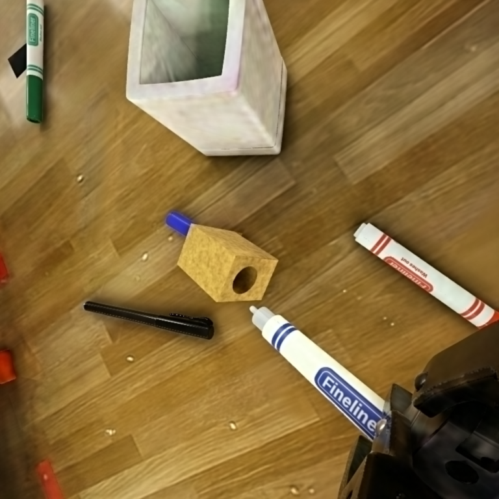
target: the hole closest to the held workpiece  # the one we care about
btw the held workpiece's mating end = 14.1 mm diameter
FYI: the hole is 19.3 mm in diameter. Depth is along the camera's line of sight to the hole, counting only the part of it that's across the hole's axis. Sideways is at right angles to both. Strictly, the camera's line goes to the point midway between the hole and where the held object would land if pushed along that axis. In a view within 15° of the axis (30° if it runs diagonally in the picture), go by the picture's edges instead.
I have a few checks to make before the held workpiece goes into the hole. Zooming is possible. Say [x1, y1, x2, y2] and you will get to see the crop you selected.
[170, 220, 320, 370]
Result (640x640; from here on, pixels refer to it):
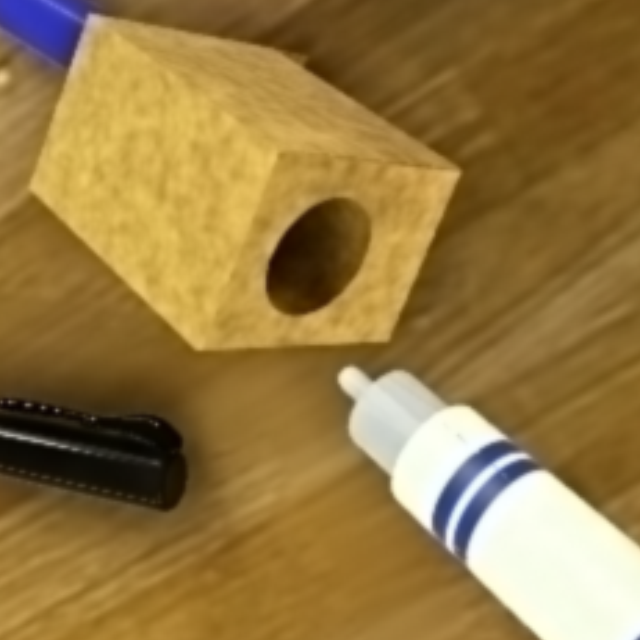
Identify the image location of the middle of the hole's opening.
(319, 257)
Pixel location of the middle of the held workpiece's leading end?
(343, 372)
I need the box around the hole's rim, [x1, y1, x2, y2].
[265, 197, 371, 316]
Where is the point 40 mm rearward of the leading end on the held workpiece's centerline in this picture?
(571, 576)
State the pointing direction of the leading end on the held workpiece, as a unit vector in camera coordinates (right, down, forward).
[-0.62, -0.42, 0.66]
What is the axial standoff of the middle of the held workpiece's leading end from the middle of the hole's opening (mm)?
18.2 mm
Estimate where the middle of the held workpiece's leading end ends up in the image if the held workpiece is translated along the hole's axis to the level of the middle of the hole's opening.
(260, 300)
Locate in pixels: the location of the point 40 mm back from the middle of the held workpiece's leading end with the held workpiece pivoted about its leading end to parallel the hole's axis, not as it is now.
(575, 573)
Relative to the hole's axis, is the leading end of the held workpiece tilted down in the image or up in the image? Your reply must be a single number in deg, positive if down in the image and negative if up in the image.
-1
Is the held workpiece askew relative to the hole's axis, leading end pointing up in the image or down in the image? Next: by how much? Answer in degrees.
Up, 1 deg
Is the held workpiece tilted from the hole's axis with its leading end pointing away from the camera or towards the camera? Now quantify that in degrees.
Away, 1 deg
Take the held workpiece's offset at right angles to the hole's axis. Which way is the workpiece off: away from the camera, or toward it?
toward
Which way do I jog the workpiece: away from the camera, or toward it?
away
